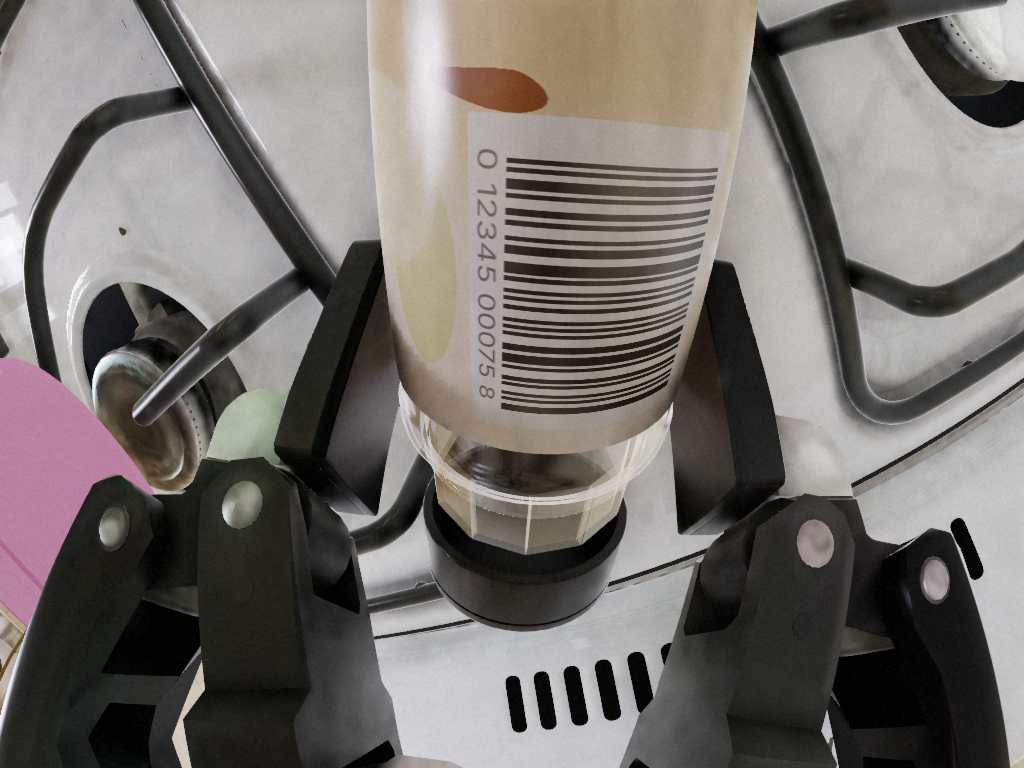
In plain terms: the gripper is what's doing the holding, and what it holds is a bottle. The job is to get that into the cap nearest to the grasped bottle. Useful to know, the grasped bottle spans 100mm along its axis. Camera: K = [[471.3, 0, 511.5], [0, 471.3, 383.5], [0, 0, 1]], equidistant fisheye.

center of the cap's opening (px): (526, 500)
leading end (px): (529, 471)
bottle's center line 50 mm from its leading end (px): (549, 221)
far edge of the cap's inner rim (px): (531, 444)
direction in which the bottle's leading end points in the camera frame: [-0.03, 0.78, 0.63]
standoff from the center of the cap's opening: 10.0 mm
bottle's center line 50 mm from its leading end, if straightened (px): (550, 209)
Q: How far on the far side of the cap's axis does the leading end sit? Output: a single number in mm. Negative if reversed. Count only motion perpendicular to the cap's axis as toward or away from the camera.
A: -1.9
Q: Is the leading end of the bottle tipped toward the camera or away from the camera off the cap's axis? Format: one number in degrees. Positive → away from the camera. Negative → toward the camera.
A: +9
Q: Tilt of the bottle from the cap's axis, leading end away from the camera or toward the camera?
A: away
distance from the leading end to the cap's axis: 1.9 mm
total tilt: 9 deg
